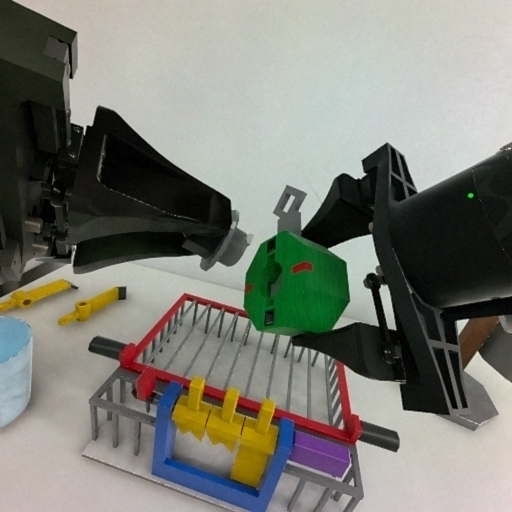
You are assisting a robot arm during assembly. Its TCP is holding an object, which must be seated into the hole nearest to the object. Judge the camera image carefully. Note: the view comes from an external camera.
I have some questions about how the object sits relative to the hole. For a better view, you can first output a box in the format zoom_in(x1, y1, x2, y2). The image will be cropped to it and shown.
zoom_in(170, 180, 330, 340)
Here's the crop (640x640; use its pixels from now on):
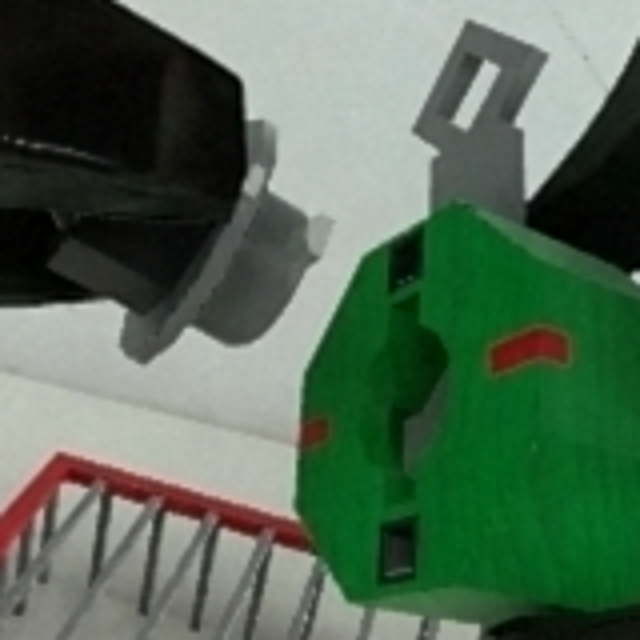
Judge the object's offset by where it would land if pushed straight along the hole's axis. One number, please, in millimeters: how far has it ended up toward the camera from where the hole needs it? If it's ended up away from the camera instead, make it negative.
+2.0 mm
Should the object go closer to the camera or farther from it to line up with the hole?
Farther
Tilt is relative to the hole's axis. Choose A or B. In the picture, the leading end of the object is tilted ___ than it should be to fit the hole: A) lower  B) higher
A
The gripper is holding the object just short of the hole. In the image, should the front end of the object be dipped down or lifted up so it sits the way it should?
up
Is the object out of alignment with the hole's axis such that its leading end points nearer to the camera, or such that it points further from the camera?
Nearer
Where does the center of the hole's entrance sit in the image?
x=402, y=396
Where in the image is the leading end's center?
x=277, y=285
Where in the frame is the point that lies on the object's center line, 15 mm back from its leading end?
x=193, y=237
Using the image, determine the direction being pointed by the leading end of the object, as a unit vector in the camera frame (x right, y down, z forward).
[0.81, 0.47, 0.35]
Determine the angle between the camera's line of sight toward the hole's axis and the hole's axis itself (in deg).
55°
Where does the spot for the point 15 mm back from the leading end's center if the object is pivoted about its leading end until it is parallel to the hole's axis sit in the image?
x=190, y=256
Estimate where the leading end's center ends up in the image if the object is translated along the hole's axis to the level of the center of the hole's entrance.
x=428, y=335
